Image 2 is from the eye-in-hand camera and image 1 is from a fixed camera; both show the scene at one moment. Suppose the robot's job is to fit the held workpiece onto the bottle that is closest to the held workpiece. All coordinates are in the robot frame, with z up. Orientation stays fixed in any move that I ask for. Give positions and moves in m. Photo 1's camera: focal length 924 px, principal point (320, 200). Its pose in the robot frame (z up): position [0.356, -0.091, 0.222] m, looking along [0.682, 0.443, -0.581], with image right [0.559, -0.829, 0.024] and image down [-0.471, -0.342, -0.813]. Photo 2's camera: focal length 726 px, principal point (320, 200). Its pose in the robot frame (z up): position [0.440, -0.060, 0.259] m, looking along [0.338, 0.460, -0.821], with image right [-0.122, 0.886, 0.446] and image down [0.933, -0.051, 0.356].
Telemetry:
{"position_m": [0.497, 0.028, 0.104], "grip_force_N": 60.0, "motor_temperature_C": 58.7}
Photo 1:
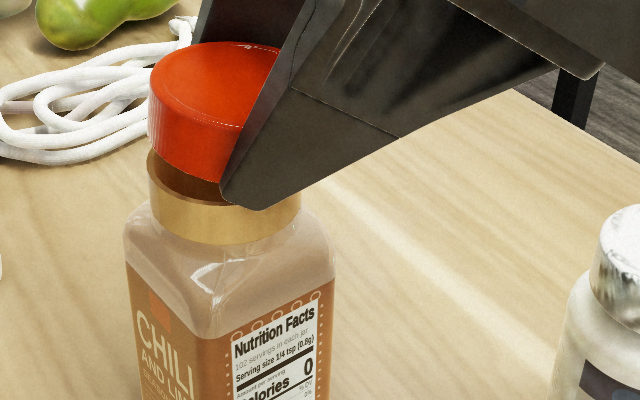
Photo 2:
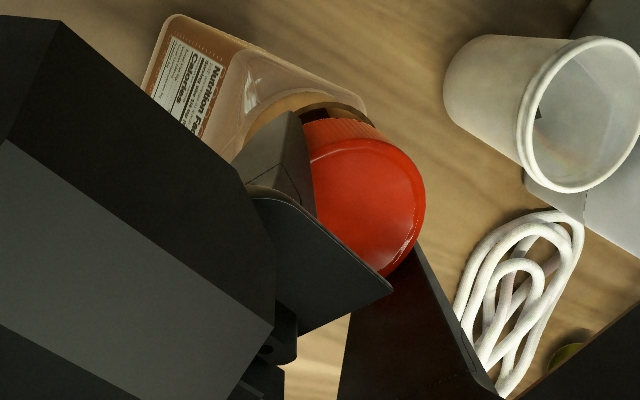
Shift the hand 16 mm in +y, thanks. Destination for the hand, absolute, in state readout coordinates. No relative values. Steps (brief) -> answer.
Now at [0.497, 0.028, 0.104]
Move by [0.000, 0.016, 0.000]
x: 0.497 + 0.000 = 0.497
y: 0.028 + 0.016 = 0.044
z: 0.104 + 0.000 = 0.104
Final answer: [0.497, 0.044, 0.104]
